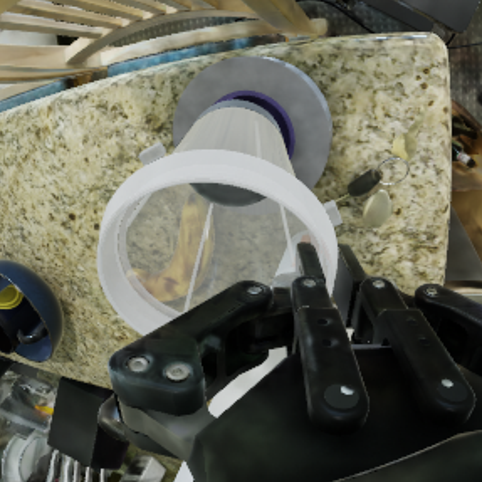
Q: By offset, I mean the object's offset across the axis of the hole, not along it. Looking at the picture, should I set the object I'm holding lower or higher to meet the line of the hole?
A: lower
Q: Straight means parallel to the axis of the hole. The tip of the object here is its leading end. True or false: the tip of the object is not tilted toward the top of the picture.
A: False
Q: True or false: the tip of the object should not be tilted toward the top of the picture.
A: True
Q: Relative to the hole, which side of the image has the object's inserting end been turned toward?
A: Left
